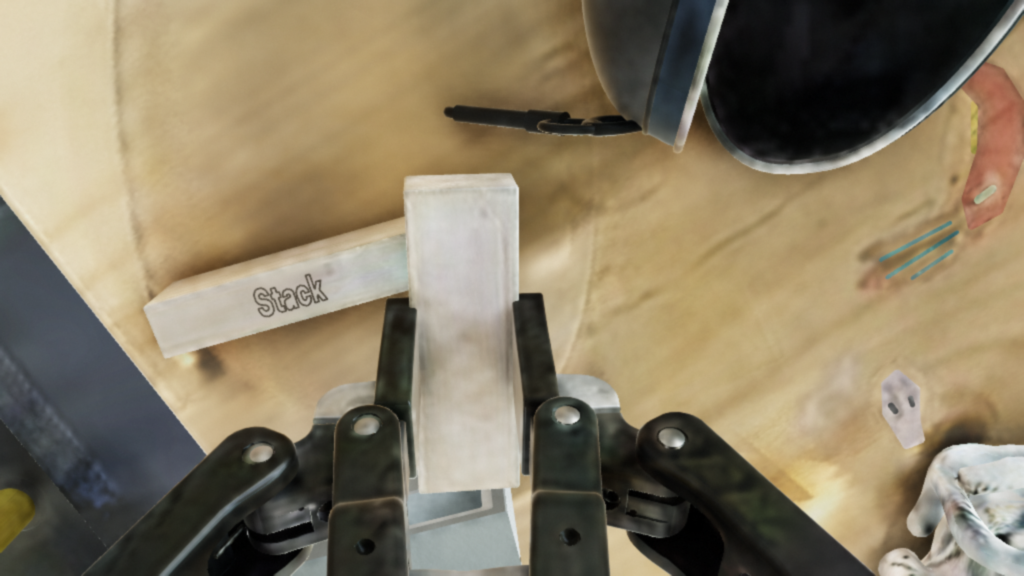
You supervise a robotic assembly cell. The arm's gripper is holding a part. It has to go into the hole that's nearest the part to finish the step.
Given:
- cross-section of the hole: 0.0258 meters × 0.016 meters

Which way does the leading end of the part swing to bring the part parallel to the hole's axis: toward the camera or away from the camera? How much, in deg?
Toward, 6°
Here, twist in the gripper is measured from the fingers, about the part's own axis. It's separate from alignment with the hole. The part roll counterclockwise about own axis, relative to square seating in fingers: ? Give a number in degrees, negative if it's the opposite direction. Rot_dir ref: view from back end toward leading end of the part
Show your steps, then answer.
Across its leading end, its midline runs from (418, 478) to (516, 471)
Square in the fingers, that would run from (418, 476) to (516, 473)
So it's rolled about 3° counterclockwise
Answer: 3
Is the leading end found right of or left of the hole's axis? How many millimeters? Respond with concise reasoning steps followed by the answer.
Leading end at (468, 475), hole at (434, 503)
Gap along the axis ≈ 13.2 mm
Pushed straight in, it lands at (480, 519)
Its miss has a component of 39.2 px right
Scale that way ≈ 3.82 px/mm
Offset = 39.2 / 3.82 = 10.3 mm
Answer: Right, 10.3 mm
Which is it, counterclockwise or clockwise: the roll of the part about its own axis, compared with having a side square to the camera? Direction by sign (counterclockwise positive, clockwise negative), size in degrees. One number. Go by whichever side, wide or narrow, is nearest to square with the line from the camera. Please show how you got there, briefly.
Across its leading end, its midline runs from (418, 478) to (516, 471)
Square to the camera, that would run from (418, 477) to (516, 473)
So it's rolled about 3° counterclockwise
Answer: 3
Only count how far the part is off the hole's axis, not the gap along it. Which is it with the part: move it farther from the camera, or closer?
Move it farther from the camera, 15.1 mm.
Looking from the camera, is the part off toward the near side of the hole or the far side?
Near side
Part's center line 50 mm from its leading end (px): (462, 288)
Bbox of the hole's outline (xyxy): [386, 477, 482, 531]
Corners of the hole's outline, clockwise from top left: (390, 499), (479, 477), (482, 507), (386, 531)
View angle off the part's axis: 57°
